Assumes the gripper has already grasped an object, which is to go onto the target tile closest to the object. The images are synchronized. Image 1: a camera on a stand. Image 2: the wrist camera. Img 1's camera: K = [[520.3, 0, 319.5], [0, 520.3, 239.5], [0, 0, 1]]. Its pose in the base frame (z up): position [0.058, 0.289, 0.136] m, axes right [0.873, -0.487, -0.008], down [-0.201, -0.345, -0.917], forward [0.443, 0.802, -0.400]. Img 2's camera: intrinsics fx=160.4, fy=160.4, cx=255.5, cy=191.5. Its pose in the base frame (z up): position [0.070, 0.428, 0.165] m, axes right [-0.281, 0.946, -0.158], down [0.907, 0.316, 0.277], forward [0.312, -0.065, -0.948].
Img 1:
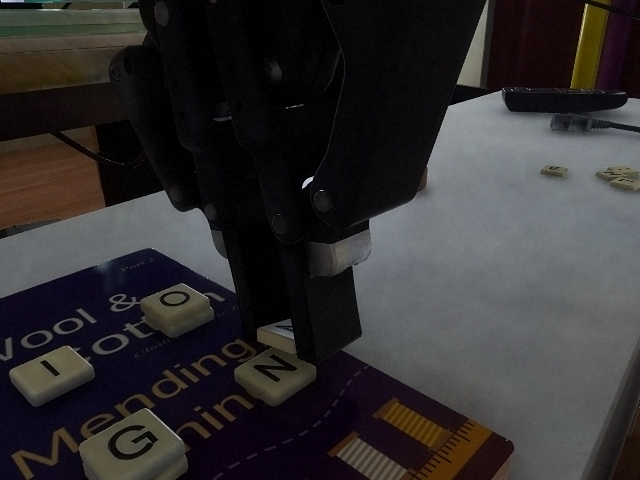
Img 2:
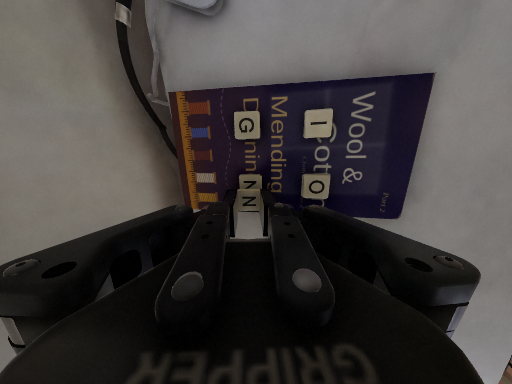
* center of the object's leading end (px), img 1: (297, 340)
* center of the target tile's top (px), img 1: (275, 367)
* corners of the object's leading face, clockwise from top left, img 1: (255, 340), (299, 327), (339, 339), (294, 355)
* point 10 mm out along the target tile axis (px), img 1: (273, 340)
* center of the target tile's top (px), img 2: (250, 186)
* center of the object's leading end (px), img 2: (249, 198)
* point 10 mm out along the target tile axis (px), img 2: (247, 189)
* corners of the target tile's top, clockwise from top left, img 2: (238, 175), (261, 175), (261, 197), (239, 196)
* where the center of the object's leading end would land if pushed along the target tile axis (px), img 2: (250, 196)
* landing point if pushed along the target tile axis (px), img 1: (297, 353)
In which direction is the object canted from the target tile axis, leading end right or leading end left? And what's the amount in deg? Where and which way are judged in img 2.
left, 11.5 degrees
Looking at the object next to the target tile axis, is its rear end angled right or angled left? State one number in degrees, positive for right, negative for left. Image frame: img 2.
+11.5
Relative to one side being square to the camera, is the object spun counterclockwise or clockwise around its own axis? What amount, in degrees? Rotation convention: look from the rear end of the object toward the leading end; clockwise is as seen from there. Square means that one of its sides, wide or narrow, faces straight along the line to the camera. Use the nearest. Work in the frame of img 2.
clockwise, 0.6 degrees
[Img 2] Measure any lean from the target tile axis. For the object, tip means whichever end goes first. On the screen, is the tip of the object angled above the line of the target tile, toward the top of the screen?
Yes
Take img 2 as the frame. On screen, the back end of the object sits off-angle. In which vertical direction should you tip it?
Up
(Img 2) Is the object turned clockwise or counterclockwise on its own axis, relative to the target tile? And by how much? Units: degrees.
clockwise, 3.1 degrees
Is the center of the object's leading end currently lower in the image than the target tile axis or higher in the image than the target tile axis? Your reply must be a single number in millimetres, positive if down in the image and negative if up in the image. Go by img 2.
+9.8
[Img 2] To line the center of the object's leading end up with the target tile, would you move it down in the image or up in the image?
up
